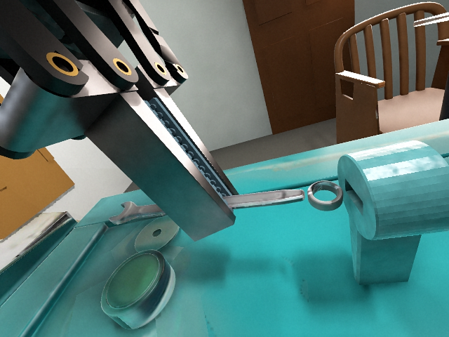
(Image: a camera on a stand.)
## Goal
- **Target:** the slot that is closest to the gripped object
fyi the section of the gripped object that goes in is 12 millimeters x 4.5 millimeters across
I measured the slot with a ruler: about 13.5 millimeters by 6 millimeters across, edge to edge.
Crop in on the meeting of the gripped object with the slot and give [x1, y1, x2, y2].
[240, 120, 390, 270]
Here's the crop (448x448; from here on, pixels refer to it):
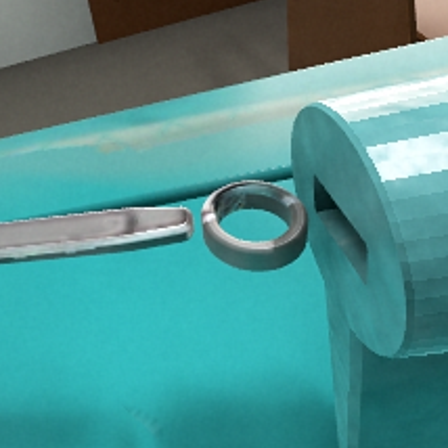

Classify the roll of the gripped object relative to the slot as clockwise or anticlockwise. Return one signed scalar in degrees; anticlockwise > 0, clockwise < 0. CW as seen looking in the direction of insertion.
-11

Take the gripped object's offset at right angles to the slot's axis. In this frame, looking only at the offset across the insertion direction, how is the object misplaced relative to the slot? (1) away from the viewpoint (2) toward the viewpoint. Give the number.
1

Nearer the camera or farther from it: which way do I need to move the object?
Nearer the camera.

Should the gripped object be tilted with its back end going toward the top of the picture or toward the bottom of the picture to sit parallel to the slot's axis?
down

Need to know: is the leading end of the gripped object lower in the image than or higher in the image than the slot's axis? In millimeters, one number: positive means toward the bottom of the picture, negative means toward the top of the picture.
-1.4

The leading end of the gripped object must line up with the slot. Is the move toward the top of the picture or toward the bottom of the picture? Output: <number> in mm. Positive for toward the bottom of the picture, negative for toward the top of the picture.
1.4

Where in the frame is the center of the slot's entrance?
[338, 226]

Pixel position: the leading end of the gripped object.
[305, 219]

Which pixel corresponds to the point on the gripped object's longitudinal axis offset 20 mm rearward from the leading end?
[141, 235]

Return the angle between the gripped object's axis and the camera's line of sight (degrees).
78

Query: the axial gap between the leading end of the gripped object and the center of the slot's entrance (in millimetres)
1.3

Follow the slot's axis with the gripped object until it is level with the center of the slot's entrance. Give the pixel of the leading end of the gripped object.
[317, 217]

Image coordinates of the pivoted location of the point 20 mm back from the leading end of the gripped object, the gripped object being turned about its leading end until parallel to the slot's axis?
[144, 247]

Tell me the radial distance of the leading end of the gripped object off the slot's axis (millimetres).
7.1
